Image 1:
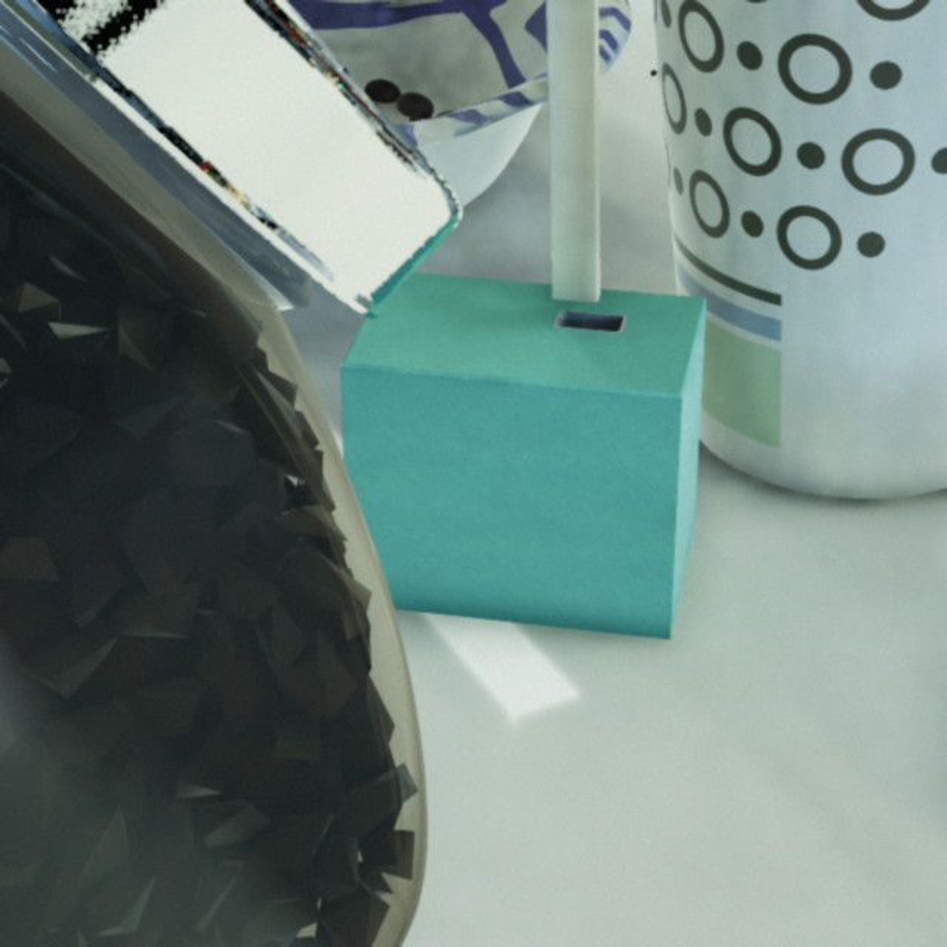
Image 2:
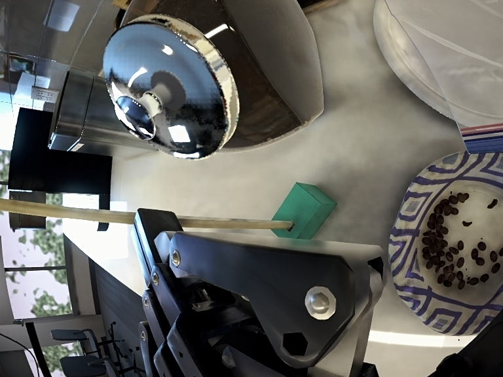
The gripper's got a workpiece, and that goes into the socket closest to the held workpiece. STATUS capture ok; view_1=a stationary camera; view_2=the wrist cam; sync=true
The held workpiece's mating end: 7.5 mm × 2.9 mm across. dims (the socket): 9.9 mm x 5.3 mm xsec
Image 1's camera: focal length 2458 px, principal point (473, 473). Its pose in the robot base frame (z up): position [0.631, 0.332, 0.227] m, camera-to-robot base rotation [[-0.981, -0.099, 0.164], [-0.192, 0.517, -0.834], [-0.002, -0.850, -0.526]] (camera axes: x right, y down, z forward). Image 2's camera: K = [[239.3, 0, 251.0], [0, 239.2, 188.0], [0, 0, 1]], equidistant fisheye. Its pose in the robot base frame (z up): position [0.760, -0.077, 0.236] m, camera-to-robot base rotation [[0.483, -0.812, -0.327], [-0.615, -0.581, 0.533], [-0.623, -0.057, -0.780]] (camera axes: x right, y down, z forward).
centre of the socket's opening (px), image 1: (590, 321)
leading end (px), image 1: (575, 295)
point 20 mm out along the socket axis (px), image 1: (593, 205)
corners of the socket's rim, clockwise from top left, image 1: (562, 310), (624, 316), (619, 332), (556, 326)
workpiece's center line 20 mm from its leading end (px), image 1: (575, 185)
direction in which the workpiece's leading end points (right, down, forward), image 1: [0.03, 0.79, 0.61]
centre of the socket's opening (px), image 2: (290, 226)
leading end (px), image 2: (290, 225)
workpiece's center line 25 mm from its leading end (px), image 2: (273, 225)
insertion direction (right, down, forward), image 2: [0.62, 0.06, 0.78]
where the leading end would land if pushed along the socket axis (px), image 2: (292, 224)
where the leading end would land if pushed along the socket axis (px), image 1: (575, 318)
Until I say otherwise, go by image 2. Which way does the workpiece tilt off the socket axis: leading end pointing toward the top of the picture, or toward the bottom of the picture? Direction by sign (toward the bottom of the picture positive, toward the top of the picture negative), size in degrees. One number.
5
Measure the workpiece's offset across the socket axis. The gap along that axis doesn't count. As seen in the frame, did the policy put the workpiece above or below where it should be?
Above
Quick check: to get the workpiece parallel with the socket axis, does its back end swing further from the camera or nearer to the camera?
nearer
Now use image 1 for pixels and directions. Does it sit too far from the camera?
Yes.
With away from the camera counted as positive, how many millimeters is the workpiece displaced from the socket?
1 mm
